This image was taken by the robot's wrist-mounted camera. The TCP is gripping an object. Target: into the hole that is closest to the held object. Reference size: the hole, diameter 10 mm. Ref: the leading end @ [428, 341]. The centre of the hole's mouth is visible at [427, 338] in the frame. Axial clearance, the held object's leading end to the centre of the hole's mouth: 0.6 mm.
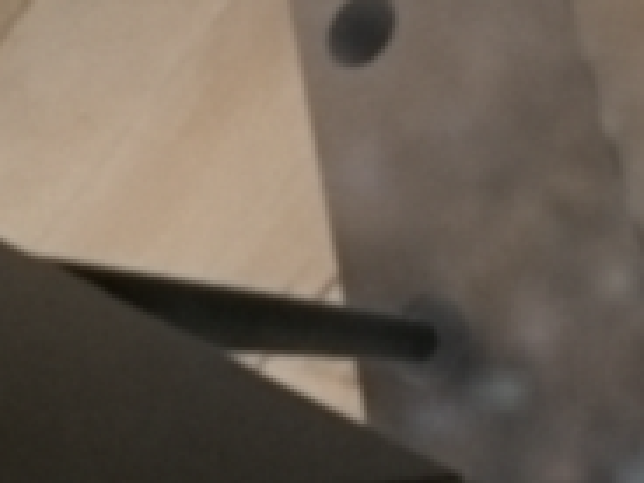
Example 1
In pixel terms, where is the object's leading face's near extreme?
[445, 348]
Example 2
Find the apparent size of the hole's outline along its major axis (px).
94
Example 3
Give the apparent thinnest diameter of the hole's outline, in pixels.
79
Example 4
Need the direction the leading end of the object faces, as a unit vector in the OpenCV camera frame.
[0.56, 0.09, 0.82]
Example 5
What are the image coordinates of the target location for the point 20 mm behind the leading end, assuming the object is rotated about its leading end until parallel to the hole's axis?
[319, 295]
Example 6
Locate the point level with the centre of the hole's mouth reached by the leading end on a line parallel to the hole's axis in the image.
[430, 342]
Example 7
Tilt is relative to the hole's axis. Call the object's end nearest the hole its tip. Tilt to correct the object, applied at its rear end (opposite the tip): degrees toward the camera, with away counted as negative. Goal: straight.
-5°
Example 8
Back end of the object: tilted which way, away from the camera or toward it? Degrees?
Toward the camera, 5°
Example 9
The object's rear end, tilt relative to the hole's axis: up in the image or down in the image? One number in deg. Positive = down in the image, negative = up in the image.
+8
